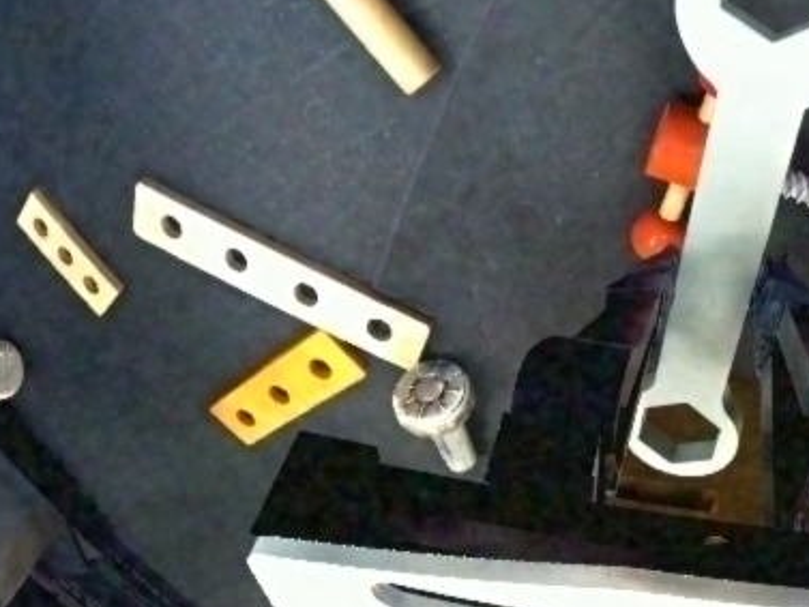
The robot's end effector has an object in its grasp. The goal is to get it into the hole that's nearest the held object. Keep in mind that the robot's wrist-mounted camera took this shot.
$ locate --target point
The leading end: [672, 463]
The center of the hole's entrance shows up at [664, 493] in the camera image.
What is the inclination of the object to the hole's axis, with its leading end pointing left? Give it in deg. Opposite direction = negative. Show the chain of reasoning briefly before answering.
Leading end at [672, 463]
50 mm back along its center line: [699, 347]
If it were straight, that would be at [703, 349]
The difference has a component of 4.0 px left
At about 3.51 px/mm, that's 4.0 / 3.51 = 1.1 mm
Its rear end leans asin(1.1 / 50) = 1° that way, so its leading end points right
Final answer: -1

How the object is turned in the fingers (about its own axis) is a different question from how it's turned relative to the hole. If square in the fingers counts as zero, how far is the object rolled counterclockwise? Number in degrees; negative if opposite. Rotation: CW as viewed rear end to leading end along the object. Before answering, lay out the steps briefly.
Across its leading end, its midline runs from [651, 457] to [693, 469]
Square in the fingers, that would run from [650, 459] to [694, 466]
So it's rolled about 8° clockwise
Final answer: -8

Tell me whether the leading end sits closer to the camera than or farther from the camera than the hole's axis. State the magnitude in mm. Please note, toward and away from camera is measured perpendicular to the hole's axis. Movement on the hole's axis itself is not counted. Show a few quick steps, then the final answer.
Leading end at [672, 463], hole at [664, 493]
Gap along the axis ≈ 19.4 mm
Pushed straight in, it lands at [663, 498]
Its miss has a component of 5.3 px closer to the camera
Scale that way ≈ 2.19 px/mm
Offset = 5.3 / 2.19 = 2.4 mm
Final answer: 2.4 mm closer

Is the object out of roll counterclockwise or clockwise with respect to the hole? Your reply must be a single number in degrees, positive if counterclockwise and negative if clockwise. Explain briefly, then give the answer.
Across its leading end, its midline runs from [651, 457] to [693, 469]
Matched to the hole, that would run from [650, 459] to [694, 466]
So it's rolled about 10° clockwise
Final answer: -10

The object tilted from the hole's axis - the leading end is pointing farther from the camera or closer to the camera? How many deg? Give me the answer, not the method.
0 deg

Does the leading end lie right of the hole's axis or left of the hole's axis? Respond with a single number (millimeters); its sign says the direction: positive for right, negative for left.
-0.1
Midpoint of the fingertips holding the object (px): [717, 262]
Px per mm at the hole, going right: 2.9
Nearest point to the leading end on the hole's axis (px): [674, 458]
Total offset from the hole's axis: 2.4 mm
